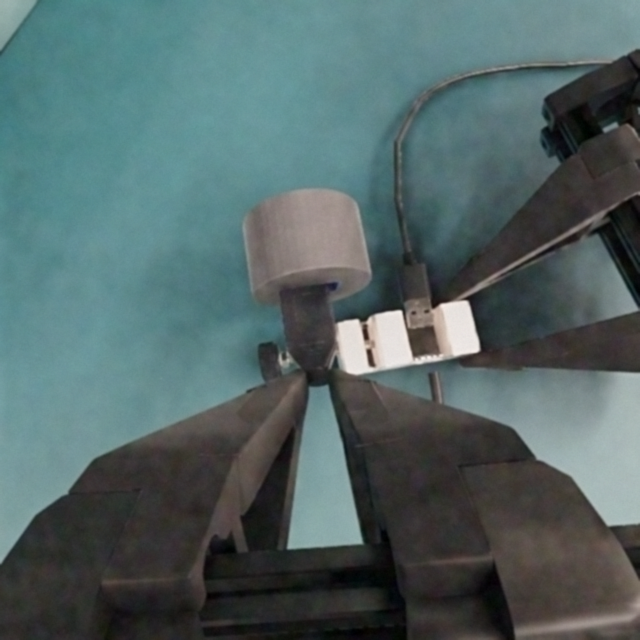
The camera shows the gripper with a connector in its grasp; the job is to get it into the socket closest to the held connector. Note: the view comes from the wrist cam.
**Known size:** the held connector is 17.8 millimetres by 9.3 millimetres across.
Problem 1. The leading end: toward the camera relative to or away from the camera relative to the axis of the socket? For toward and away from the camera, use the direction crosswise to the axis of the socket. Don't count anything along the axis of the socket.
Toward
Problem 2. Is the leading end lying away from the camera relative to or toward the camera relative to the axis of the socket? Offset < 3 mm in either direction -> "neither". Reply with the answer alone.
Toward
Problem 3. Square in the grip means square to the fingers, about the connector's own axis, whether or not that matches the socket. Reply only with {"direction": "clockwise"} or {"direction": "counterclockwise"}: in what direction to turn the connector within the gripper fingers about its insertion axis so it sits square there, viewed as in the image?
{"direction": "counterclockwise"}
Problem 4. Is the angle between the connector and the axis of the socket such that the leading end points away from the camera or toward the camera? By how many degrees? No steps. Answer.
11° away
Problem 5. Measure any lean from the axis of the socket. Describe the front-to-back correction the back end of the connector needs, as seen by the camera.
Leaning away from the camera
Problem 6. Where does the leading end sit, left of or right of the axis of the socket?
Left
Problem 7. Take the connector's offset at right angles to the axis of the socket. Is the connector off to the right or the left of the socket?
It's off to the left.
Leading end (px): (303, 291)
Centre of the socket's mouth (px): (312, 289)
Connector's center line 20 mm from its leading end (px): (311, 342)
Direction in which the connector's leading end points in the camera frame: [-0.16, -0.90, 0.41]
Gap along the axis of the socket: 1.4 mm
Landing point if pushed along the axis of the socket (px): (302, 288)
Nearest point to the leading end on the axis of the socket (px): (313, 293)
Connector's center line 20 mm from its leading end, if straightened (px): (311, 345)
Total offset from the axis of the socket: 5.3 mm
